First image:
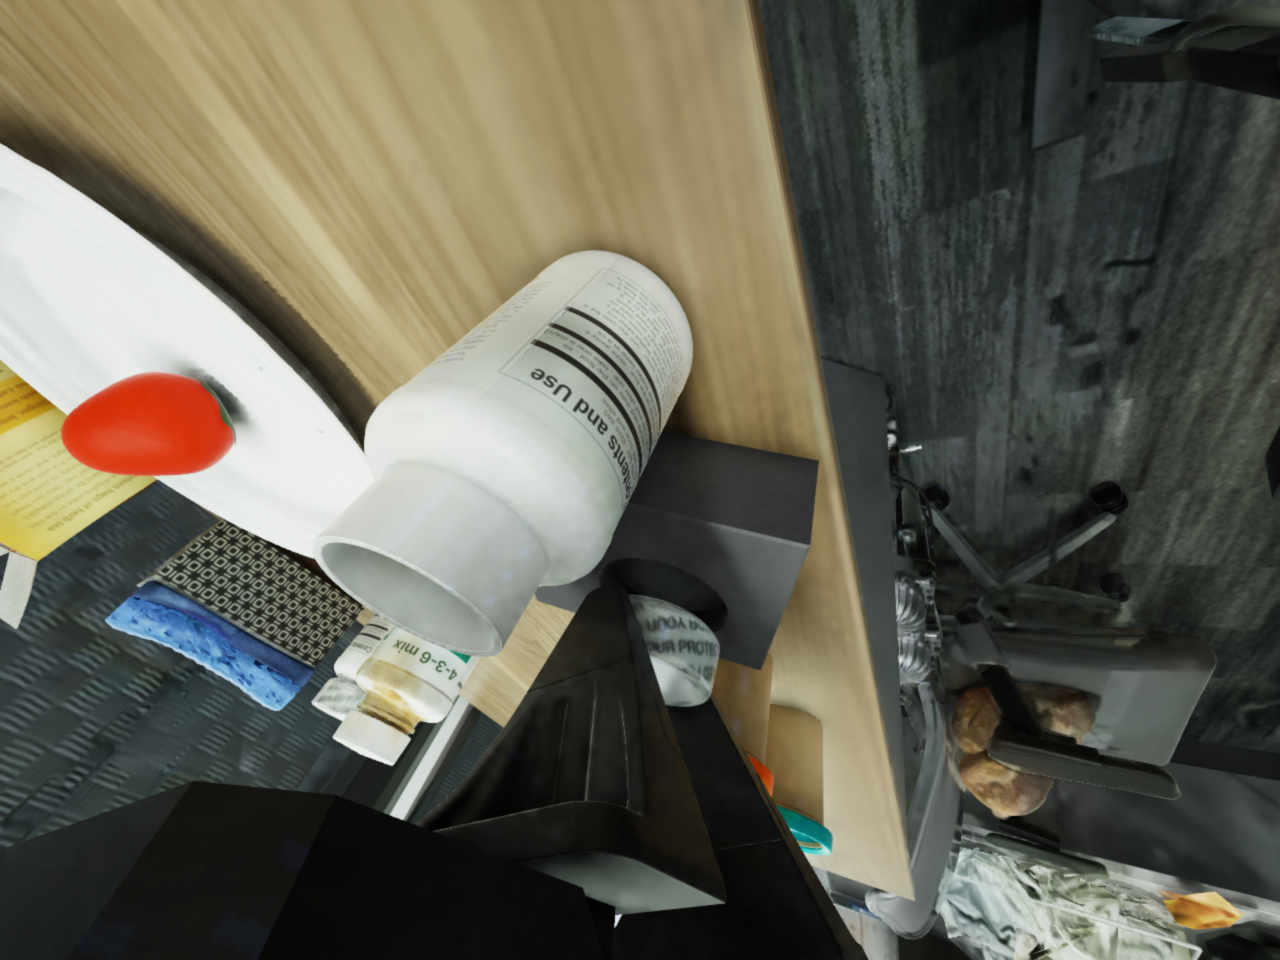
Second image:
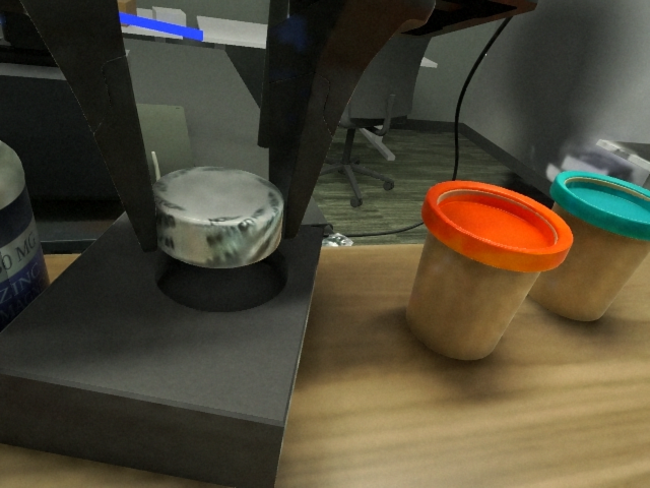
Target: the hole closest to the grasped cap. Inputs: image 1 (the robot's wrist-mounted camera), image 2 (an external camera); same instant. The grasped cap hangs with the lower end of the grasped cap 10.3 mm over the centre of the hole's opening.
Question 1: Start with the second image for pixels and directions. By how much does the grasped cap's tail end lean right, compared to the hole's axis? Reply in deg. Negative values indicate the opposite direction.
1

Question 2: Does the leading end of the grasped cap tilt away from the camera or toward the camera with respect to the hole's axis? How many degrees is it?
Toward, 2°

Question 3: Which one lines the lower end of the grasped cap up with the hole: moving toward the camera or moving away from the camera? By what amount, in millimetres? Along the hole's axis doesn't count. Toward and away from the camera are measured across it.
Toward, 2 mm

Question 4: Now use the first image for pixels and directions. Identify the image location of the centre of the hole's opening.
(661, 599)

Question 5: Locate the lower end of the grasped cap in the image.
(656, 626)

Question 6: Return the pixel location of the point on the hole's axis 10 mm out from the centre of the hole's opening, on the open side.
(651, 627)

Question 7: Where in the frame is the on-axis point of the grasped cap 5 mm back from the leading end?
(652, 641)

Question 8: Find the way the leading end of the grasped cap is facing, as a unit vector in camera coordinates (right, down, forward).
[0.29, -0.70, 0.65]

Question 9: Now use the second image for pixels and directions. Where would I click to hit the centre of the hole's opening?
(223, 266)

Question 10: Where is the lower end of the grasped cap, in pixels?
(218, 236)

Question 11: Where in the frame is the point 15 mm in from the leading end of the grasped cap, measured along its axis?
(220, 194)

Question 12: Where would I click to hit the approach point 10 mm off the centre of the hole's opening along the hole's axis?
(224, 241)

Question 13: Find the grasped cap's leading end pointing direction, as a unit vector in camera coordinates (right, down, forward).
[-0.16, 0.84, 0.51]

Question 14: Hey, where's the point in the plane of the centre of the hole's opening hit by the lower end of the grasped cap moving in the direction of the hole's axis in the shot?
(218, 262)

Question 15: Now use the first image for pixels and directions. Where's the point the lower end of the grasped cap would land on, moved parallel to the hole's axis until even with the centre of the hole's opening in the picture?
(666, 597)
